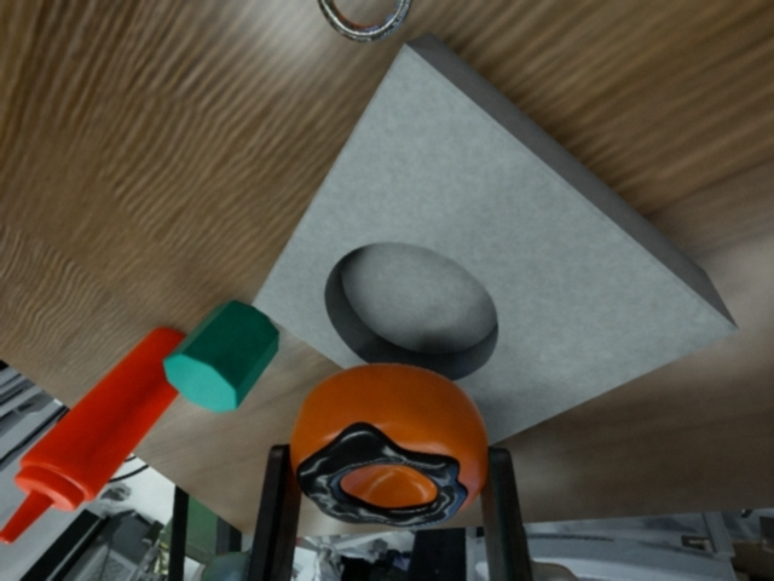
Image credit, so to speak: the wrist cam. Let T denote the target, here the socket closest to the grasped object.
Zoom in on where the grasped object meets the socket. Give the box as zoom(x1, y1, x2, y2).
zoom(210, 60, 670, 520)
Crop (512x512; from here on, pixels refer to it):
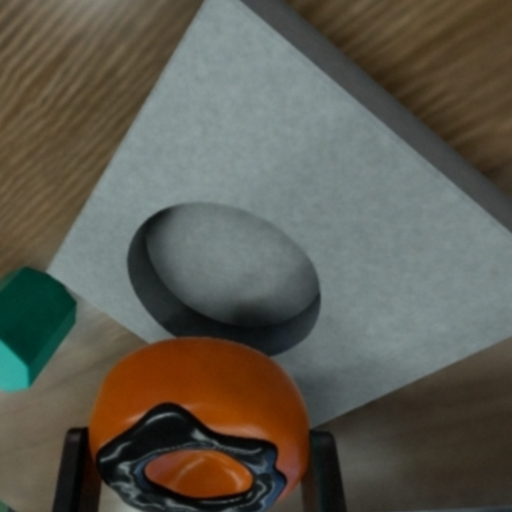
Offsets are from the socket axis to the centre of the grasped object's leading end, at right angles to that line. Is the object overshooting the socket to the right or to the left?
right
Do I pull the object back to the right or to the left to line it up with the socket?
left
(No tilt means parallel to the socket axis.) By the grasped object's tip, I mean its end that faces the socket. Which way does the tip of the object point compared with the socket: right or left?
Left
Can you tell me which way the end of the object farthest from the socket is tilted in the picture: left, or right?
Right
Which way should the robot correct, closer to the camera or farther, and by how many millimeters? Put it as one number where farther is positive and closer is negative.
-20.9 mm
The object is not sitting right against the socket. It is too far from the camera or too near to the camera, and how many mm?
Too far from the camera, by 20.9 mm.
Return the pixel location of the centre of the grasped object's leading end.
[201, 394]
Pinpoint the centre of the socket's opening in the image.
[219, 289]
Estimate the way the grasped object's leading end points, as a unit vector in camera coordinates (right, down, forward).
[0.03, -0.61, 0.79]
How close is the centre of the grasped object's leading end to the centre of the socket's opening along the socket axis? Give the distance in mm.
23.7 mm
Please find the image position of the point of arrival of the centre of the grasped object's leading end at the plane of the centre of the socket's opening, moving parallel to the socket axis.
[220, 338]
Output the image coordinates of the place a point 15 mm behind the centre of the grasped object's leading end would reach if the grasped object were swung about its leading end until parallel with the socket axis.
[186, 439]
